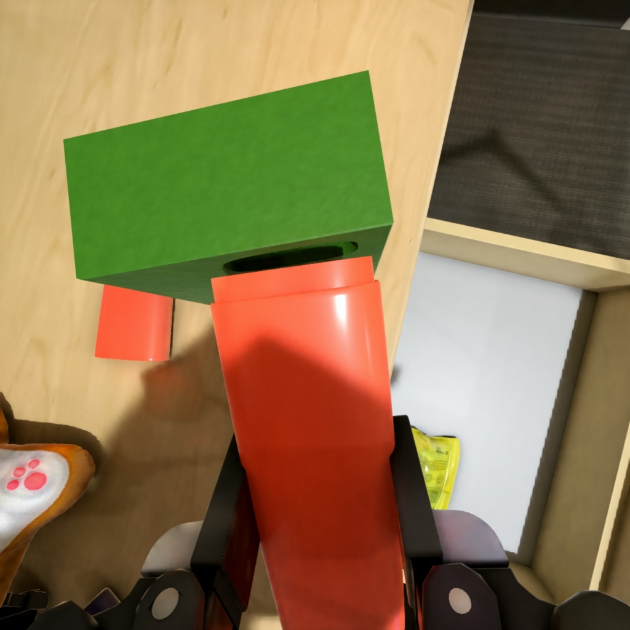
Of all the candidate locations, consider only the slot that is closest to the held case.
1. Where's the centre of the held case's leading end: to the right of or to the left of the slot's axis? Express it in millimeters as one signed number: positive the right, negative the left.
-0.4
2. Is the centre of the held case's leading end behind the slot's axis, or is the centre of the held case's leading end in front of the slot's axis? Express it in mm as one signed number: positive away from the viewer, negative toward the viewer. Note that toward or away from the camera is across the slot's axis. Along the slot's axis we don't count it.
-23.3
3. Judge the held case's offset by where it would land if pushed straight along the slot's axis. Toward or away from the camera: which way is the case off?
Toward the camera
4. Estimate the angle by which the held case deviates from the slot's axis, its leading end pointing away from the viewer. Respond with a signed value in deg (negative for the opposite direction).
-12
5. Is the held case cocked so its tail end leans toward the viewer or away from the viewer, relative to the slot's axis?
away
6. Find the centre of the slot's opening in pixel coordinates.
(291, 257)
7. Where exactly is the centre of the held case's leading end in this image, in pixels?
(291, 267)
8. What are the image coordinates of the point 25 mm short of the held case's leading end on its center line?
(305, 362)
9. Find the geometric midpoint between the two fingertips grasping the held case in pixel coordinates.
(323, 443)
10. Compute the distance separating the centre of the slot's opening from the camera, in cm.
11.0 cm
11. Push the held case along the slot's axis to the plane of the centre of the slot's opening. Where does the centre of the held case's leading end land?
(286, 235)
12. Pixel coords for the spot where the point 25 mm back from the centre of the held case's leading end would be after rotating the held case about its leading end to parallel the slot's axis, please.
(305, 365)
